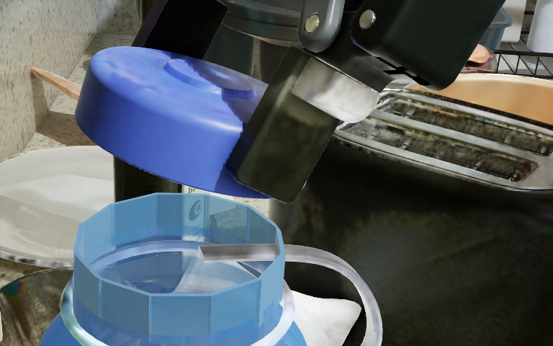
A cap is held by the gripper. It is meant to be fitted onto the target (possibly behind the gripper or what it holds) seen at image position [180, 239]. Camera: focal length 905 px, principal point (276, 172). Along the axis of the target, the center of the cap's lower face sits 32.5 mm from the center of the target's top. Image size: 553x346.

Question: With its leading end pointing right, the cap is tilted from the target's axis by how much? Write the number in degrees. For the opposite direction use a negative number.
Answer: -13.1

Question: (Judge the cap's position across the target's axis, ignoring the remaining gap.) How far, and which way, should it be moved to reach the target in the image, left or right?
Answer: 3.2 mm left

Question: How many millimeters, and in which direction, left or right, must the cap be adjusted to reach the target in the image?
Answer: 3.2 mm, left

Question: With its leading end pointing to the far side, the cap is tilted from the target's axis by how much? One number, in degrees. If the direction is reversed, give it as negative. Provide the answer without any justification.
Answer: -6.4

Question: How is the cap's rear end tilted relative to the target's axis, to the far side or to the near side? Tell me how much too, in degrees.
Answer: 6.4 degrees to the far side

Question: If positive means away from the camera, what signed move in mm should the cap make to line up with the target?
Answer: +2.7 mm

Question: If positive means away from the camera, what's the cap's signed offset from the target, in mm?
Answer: -2.7 mm

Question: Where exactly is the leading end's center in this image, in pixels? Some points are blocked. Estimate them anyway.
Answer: (192, 148)

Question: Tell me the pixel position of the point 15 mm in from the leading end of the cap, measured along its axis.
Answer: (205, 101)

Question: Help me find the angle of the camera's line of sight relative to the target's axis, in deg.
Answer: 60.4

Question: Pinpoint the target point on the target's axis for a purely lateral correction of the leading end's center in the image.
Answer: (181, 144)

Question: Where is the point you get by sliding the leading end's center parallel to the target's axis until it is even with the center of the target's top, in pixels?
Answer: (190, 243)

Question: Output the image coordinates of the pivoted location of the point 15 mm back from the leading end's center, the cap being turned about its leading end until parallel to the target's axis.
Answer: (193, 101)
